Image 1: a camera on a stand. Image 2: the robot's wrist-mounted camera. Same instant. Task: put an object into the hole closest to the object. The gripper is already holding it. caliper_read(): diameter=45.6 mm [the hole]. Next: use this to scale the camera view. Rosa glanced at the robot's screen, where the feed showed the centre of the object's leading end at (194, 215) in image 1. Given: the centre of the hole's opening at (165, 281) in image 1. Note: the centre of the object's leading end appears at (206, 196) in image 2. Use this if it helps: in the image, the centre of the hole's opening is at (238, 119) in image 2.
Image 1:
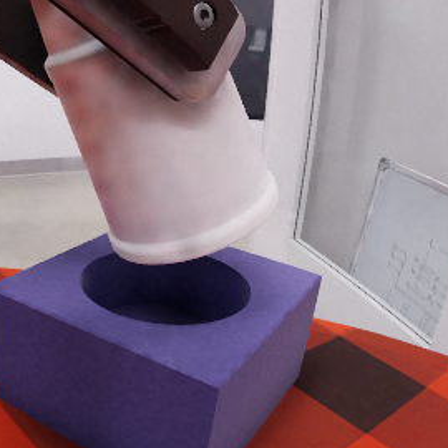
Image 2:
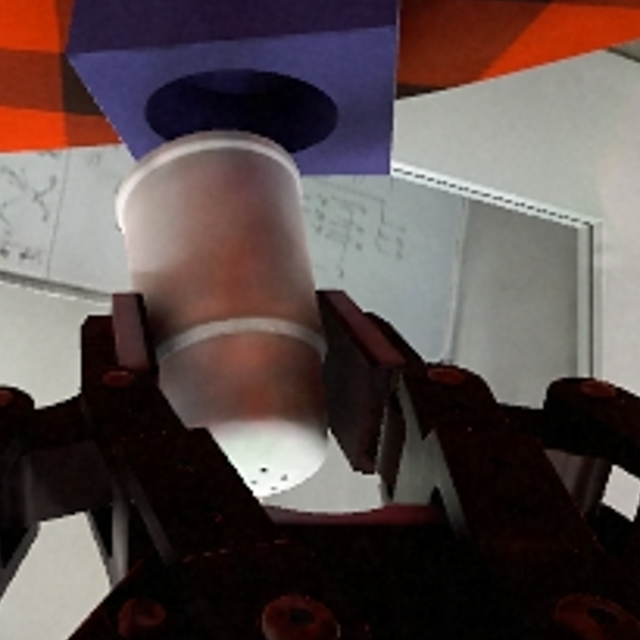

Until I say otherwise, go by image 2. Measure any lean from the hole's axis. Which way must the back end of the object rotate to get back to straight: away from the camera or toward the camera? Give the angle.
Away from the camera, 22°
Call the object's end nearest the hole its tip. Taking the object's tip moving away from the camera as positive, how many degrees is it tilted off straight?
22°
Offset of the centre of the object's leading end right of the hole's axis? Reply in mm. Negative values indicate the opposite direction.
-6
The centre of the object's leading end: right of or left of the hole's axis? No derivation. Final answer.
Left
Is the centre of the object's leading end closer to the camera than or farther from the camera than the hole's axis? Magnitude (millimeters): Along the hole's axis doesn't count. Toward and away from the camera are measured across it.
3 mm farther
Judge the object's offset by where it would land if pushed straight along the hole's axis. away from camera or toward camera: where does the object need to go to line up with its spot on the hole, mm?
toward camera, 3 mm
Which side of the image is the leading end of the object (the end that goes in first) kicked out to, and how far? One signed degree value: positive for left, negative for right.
12°
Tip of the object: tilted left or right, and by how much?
Left by 12°
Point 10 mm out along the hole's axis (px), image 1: (168, 246)
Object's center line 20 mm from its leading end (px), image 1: (166, 143)
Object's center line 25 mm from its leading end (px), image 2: (220, 278)
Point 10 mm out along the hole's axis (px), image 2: (234, 157)
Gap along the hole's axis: 19 mm
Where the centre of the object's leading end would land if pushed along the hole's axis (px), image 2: (214, 122)
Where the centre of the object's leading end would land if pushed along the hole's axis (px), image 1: (187, 286)
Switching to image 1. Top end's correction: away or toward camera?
away
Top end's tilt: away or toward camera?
toward
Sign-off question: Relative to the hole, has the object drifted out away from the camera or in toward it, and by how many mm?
In toward the camera, 2 mm
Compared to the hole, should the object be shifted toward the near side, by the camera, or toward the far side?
Toward the far side, 2 mm.
